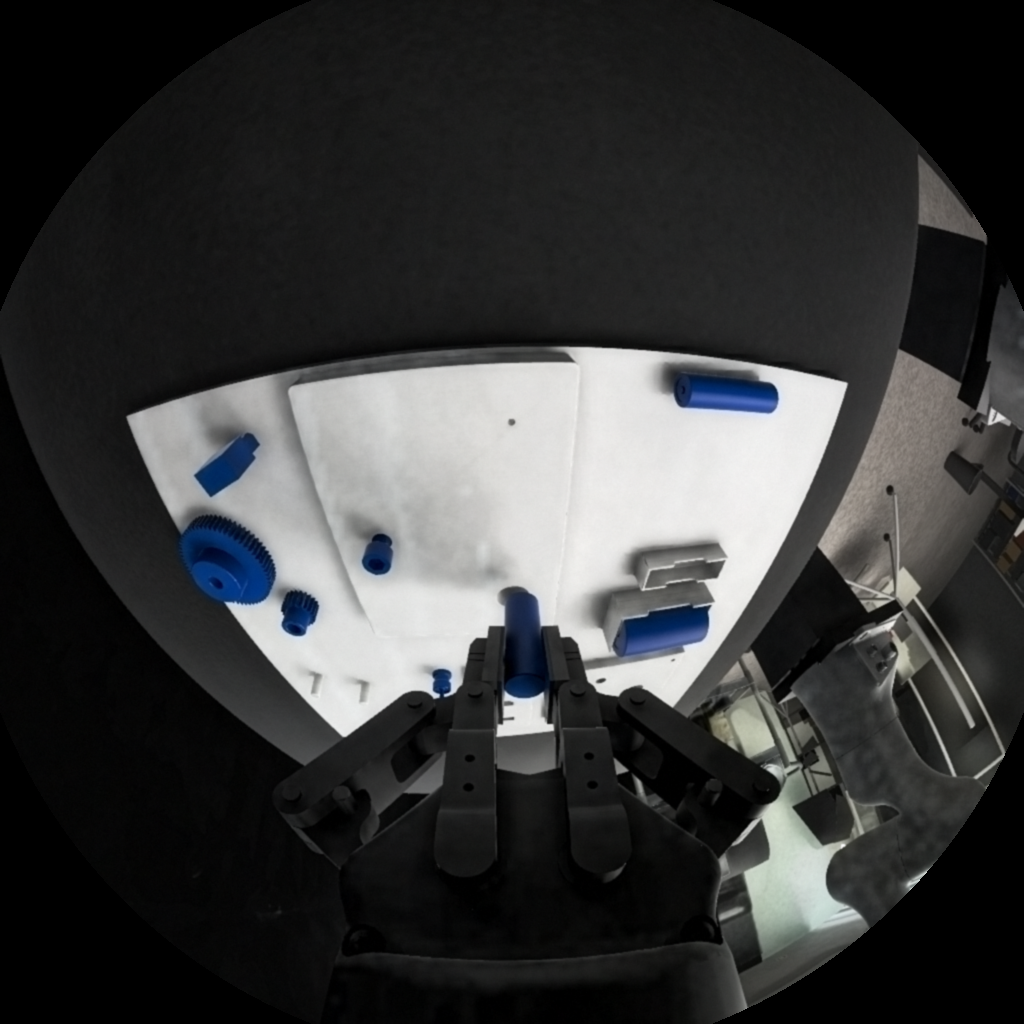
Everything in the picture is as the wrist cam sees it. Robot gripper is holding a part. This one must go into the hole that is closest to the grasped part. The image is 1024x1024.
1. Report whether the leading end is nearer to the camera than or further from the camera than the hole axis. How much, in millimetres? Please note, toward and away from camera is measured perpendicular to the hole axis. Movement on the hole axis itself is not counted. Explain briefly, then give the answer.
Leading end at (521, 604), hole at (512, 597)
Gap along the axis ≈ 13.6 mm
Pushed straight in, it lands at (518, 583)
Its miss has a component of 13.0 px nearer to the camera
Scale that way ≈ 1.26 px/mm
Offset = 13.0 / 1.26 = 10.3 mm
Answer: 10.3 mm nearer
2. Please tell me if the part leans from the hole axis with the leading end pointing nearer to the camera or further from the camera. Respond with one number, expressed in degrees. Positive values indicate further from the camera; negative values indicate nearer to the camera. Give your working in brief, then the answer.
If it were straight, the part would be seen about 52° from end-on
It's seen about 40° from end-on
Its back end leans 52 - 40 = 12° nearer to the camera, so its leading end points further from the camera
Answer: +12
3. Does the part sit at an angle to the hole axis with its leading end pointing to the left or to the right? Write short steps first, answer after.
Leading end at (521, 604)
30 mm back along its center line: (523, 650)
If it were straight, that would be at (529, 658)
The difference has a component of 5.1 px to the left
At about 2.4 px/mm, that's 5.1 / 2.4 = 2.1 mm
Its back end leans asin(2.1 / 30) = 4° that way, so its leading end points to the right
Answer: right
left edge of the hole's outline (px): (496, 599)
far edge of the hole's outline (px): (514, 606)
